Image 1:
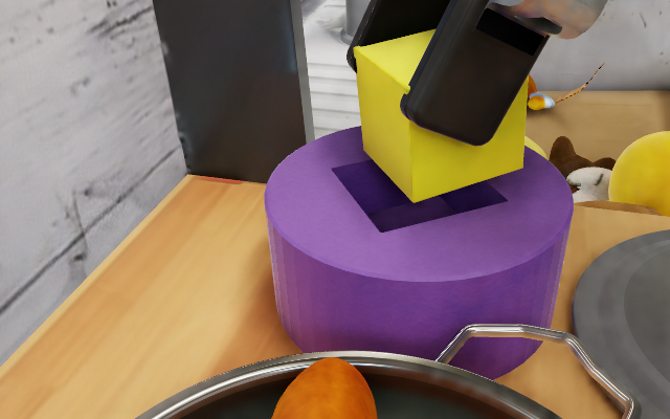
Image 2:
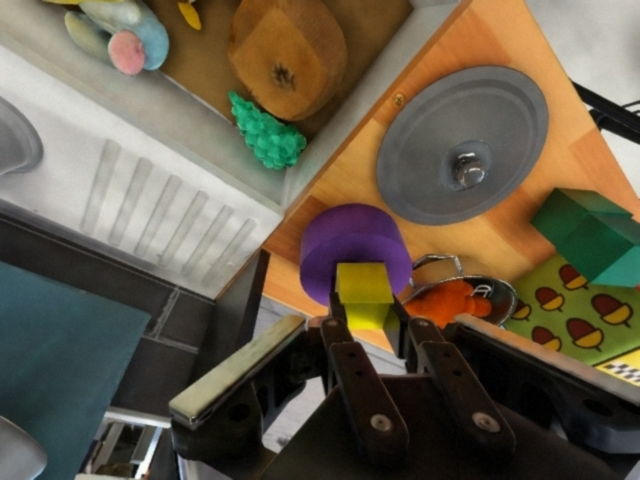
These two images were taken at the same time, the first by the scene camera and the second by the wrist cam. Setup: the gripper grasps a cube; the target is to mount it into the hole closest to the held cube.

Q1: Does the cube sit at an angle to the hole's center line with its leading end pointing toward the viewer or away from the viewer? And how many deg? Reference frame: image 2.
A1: 5° toward

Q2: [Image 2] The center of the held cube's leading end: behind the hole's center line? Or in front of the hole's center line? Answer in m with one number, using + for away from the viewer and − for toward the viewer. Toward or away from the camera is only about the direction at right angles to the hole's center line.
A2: -0.006

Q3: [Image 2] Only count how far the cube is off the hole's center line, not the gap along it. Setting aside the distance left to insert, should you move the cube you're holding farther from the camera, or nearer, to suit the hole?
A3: Farther

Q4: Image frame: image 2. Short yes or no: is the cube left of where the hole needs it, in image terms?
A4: No

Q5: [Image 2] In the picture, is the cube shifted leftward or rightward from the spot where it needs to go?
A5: It's shifted rightward.
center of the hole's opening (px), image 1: (414, 183)
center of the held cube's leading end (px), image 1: (439, 158)
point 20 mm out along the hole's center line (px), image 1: (417, 111)
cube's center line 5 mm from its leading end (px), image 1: (439, 141)
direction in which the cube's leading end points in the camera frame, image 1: [0.12, 0.81, 0.57]
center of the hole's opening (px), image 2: (355, 277)
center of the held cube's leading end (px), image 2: (358, 277)
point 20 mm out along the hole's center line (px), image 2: (359, 301)
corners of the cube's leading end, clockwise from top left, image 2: (337, 262), (384, 262), (376, 290), (334, 290)
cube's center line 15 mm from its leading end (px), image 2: (361, 297)
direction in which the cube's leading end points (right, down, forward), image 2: [-0.02, -0.70, 0.71]
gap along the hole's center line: 0.006 m
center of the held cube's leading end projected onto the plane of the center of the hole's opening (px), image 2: (357, 271)
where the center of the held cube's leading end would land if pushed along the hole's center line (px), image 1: (438, 179)

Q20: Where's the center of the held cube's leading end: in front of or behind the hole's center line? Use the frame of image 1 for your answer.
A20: behind

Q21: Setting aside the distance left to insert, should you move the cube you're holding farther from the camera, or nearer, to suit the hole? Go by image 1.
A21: Nearer
